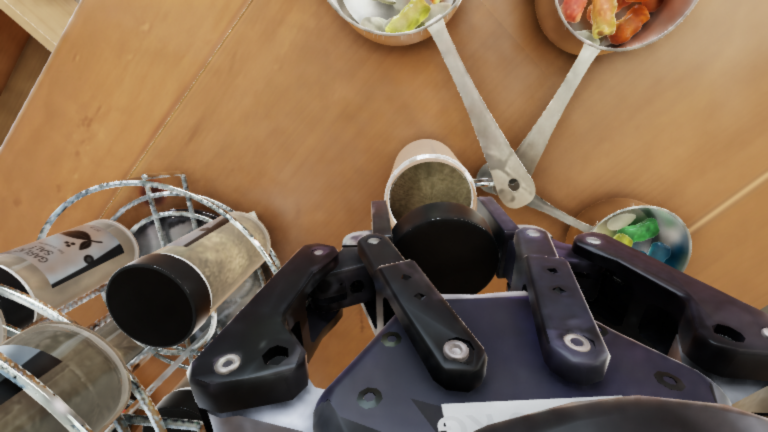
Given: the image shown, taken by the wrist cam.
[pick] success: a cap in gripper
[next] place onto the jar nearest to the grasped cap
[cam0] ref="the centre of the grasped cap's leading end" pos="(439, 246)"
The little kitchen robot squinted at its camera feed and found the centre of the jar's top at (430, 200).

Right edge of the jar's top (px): (470, 193)
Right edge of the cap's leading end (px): (492, 237)
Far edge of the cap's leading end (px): (445, 284)
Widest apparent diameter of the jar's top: 80 px
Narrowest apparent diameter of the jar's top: 76 px
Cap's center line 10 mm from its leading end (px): (442, 261)
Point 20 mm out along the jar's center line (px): (432, 213)
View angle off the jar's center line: 15.1°
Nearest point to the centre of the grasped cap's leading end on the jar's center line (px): (432, 212)
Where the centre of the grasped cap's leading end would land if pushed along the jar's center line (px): (436, 232)
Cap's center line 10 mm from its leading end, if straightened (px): (441, 256)
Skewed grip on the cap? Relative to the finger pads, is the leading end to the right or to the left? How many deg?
Right, 2.7°
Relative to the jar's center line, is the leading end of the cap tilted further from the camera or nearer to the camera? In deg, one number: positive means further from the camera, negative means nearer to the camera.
-14.8
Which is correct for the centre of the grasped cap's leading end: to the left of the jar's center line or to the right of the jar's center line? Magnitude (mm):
Right, 1 mm
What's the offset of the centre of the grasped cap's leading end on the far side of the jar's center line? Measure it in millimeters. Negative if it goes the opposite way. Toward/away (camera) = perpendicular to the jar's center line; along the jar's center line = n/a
16
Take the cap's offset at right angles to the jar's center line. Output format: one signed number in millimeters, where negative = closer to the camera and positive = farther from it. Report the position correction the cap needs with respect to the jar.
-16
